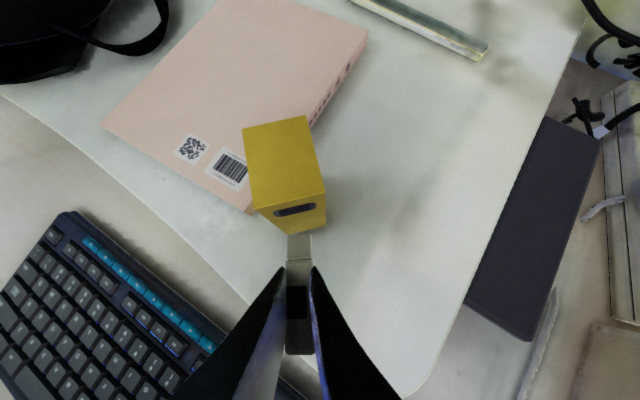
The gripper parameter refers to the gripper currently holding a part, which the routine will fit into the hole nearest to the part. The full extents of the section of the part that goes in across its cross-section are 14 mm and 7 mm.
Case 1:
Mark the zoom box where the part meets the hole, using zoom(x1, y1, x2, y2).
zoom(130, 180, 340, 390)
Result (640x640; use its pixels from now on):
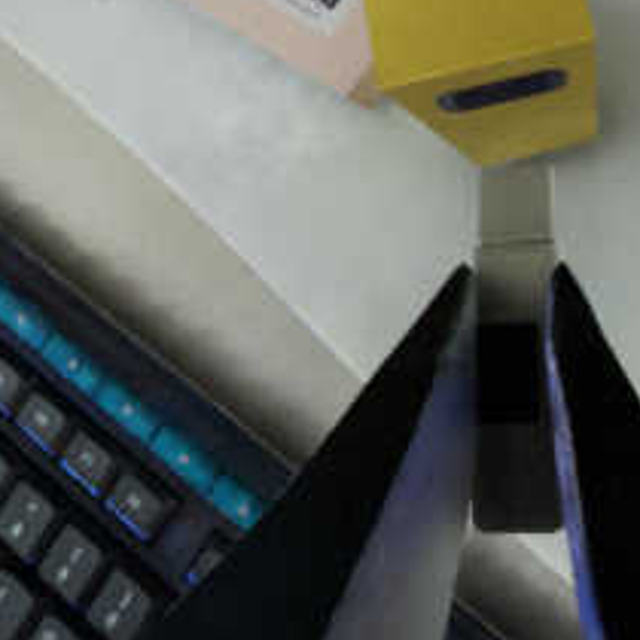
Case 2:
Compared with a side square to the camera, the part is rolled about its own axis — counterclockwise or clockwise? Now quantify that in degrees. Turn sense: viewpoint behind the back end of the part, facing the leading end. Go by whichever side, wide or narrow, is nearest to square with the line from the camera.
14 deg counterclockwise
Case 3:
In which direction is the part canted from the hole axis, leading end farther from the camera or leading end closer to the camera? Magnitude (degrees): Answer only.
2 deg farther
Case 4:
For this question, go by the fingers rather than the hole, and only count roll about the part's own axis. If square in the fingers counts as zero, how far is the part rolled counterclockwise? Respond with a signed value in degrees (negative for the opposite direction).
+8
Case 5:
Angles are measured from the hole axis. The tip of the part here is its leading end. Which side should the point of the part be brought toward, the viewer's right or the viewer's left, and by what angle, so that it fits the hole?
The viewer's left, 11°
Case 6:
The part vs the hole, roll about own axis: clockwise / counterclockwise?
Counterclockwise
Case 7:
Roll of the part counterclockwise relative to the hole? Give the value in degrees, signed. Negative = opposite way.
+7
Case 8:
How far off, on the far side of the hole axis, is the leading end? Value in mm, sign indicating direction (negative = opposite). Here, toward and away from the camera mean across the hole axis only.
+5.1
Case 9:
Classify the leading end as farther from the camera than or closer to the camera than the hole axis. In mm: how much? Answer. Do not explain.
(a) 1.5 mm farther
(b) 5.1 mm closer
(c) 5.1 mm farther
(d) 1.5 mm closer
c
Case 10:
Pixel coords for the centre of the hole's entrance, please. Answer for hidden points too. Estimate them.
(504, 91)
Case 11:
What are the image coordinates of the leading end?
(517, 168)
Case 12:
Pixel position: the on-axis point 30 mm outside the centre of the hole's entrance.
(542, 275)
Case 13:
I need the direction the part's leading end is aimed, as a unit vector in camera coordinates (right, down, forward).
[-0.04, -0.94, 0.33]
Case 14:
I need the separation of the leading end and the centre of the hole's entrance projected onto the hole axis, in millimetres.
12.1
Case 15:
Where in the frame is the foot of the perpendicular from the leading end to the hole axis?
(519, 162)
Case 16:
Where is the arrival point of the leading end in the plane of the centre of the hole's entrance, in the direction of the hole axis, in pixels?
(502, 100)
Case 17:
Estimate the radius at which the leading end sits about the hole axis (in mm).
5.1
